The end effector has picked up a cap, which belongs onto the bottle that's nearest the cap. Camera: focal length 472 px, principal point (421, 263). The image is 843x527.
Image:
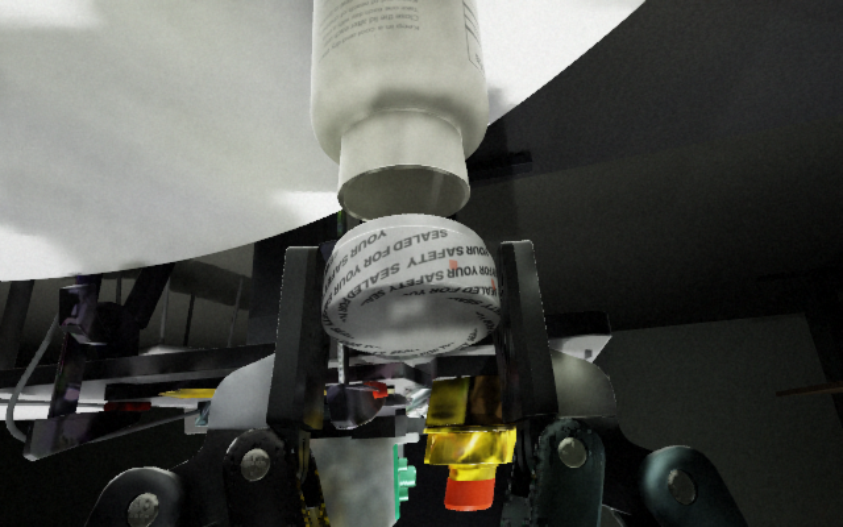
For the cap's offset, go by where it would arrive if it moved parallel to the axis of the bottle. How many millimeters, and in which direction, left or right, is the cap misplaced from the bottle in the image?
0.8 mm, right

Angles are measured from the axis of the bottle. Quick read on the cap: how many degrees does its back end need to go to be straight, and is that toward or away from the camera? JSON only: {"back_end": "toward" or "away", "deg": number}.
{"back_end": "away", "deg": 11}

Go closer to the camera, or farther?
Closer.
